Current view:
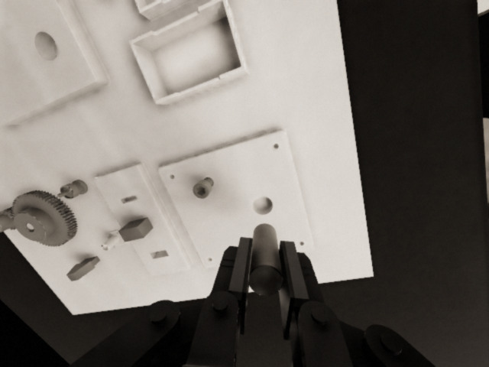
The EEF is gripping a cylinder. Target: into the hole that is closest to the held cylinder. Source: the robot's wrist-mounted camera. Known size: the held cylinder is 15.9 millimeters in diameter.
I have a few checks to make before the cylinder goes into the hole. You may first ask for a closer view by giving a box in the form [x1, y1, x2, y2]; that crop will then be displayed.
[200, 177, 390, 367]
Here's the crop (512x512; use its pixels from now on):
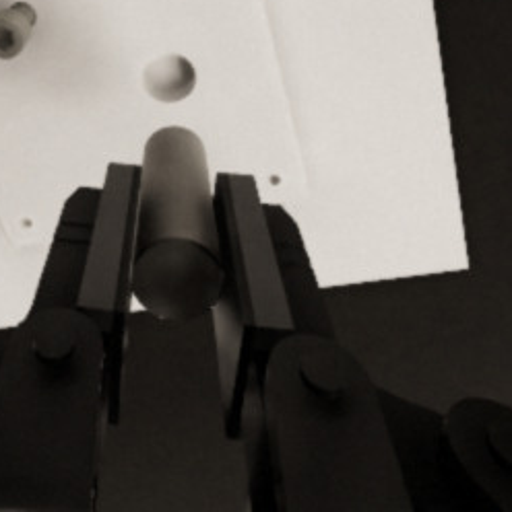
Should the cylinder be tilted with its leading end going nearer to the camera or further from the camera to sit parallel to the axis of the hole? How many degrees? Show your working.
If it were straight, the cylinder would be seen about 36° from end-on
It's seen about 25° from end-on
Its back end leans 36 - 25 = 11° nearer to the camera, so its leading end points further from the camera
So: Nearer, 11°
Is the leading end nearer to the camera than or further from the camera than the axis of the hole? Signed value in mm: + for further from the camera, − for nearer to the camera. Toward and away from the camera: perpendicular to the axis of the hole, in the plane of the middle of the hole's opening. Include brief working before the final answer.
Leading end at (174,154), hole at (167,78)
Gap along the axis ≈ 33.3 mm
Pushed straight in, it lands at (177,91)
Its miss has a component of 12.2 px further from the camera
Scale that way ≈ 2.8 px/mm
Offset = 12.2 / 2.8 = 4.4 mm
So: 4.4
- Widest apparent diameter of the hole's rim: 55 px
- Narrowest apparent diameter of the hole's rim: 48 px
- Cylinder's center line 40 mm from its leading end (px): (176,248)
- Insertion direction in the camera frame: [0.12, -0.36, 0.92]
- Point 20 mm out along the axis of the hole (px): (164,111)
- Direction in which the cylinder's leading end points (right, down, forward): [0.09, -0.19, 0.98]
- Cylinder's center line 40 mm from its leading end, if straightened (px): (168,279)
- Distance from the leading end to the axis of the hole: 5.5 mm
